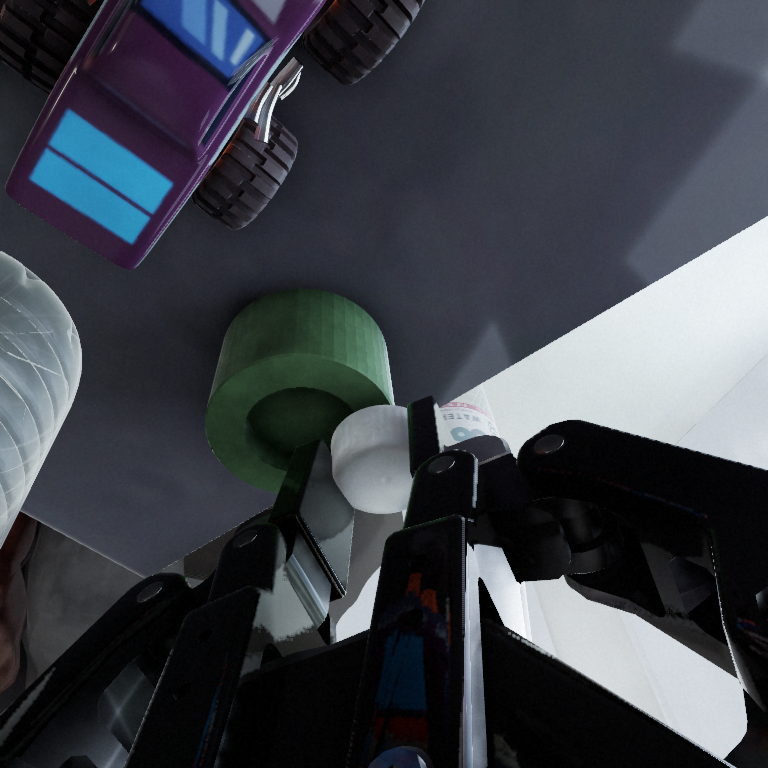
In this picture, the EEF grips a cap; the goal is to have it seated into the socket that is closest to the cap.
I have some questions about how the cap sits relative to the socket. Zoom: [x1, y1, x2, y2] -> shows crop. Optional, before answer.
[130, 180, 560, 610]
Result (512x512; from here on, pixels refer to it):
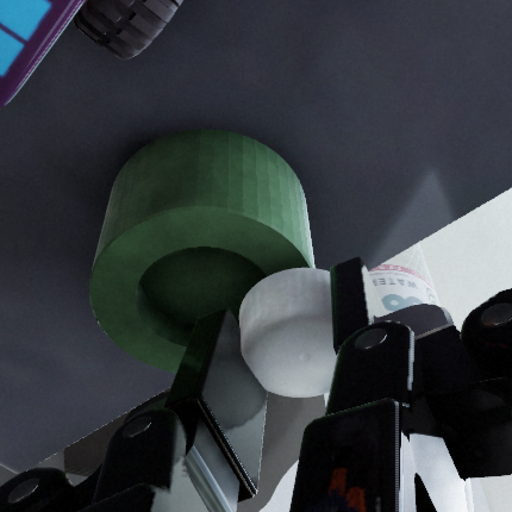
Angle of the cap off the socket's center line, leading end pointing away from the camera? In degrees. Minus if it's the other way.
0.2
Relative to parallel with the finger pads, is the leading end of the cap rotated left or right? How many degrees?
Right, 1.6°
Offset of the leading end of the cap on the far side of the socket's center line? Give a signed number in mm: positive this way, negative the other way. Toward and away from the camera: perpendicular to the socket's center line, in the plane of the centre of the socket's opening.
3.5
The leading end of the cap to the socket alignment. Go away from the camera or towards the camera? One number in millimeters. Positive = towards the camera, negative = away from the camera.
3.5
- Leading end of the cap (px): [300, 315]
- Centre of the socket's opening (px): [205, 300]
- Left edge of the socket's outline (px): [135, 303]
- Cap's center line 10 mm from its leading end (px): [304, 348]
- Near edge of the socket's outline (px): [200, 246]
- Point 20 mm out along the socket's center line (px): [201, 369]
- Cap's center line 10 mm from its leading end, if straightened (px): [304, 348]
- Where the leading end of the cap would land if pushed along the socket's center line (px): [300, 309]
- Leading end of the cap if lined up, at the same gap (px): [204, 306]
